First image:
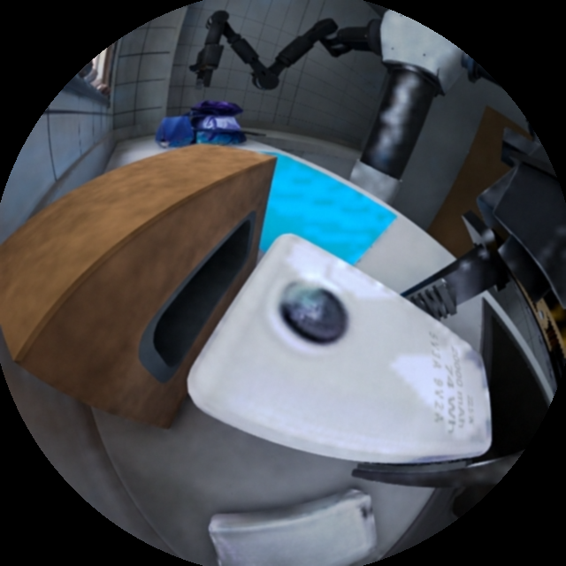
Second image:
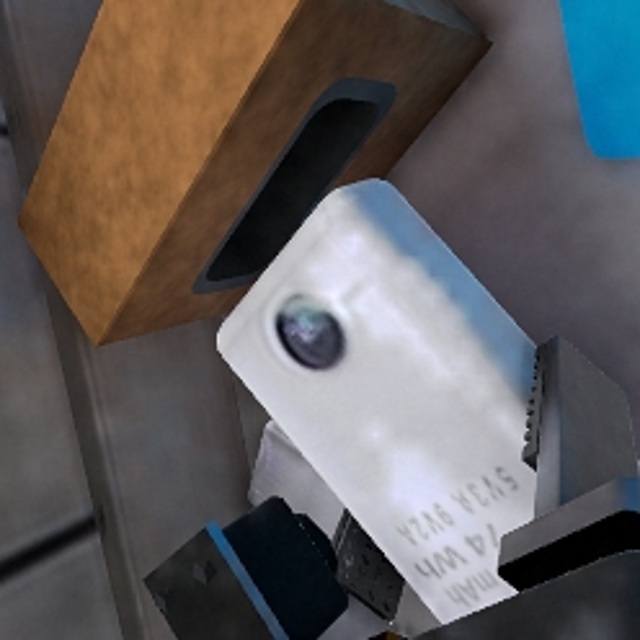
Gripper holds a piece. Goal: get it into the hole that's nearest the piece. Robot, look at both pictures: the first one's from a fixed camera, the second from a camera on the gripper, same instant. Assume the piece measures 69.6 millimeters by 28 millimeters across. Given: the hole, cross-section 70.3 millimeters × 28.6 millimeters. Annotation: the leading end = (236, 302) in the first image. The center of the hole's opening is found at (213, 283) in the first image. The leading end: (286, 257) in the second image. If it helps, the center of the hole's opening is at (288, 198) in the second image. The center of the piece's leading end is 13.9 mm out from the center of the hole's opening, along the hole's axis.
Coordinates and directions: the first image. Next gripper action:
Tilt the piece's rear end 7° toward the top of the picture and 5° toward the viewer, pivoting on its leading end. Move the piece 0.31 cm toward the top of the picture and 1.02 cm away from the viewer. Then push it straight in.
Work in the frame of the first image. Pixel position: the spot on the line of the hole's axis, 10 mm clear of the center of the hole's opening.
(236, 292)
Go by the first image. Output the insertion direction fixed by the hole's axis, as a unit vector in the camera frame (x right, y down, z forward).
[-0.94, -0.35, 0.04]
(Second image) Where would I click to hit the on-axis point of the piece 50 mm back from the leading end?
(403, 395)
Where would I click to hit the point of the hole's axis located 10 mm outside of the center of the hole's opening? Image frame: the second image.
(308, 224)
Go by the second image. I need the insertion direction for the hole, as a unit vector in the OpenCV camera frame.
[-0.59, -0.77, 0.25]
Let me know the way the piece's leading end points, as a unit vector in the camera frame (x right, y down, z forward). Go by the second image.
[-0.65, -0.76, 0.11]
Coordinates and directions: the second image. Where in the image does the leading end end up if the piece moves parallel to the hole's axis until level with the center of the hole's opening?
(258, 221)
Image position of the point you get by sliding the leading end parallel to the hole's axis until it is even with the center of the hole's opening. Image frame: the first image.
(200, 287)
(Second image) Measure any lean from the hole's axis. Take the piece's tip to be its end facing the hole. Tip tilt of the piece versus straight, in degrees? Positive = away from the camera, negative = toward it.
-8°
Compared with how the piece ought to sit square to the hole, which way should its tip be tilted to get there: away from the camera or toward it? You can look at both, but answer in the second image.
Away from the camera
